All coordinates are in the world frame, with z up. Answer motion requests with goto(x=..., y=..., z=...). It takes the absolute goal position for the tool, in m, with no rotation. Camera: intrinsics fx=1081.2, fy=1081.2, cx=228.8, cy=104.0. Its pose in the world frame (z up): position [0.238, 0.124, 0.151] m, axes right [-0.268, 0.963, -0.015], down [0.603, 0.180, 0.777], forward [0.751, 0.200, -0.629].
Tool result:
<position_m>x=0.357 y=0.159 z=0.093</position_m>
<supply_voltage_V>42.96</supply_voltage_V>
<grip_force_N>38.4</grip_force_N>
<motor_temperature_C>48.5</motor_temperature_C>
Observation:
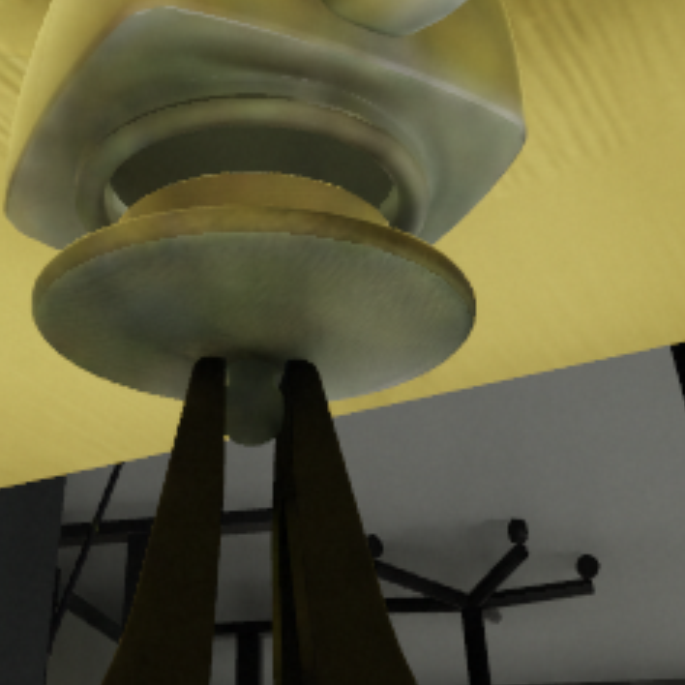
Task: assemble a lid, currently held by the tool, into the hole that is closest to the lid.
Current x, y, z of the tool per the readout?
x=0.357 y=0.159 z=0.093

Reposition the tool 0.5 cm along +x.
goto(x=0.362, y=0.159, z=0.093)

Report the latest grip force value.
38.4 N

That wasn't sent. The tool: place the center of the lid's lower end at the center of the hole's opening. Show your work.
Now at x=0.357 y=0.159 z=0.093
Move by x=0.002 y=0.000 z=-0.005
x: 0.357 + 0.002 = 0.359
y: 0.159 + 0.000 = 0.159
z: 0.093 - 0.005 = 0.088
So: goto(x=0.359, y=0.159, z=0.088)
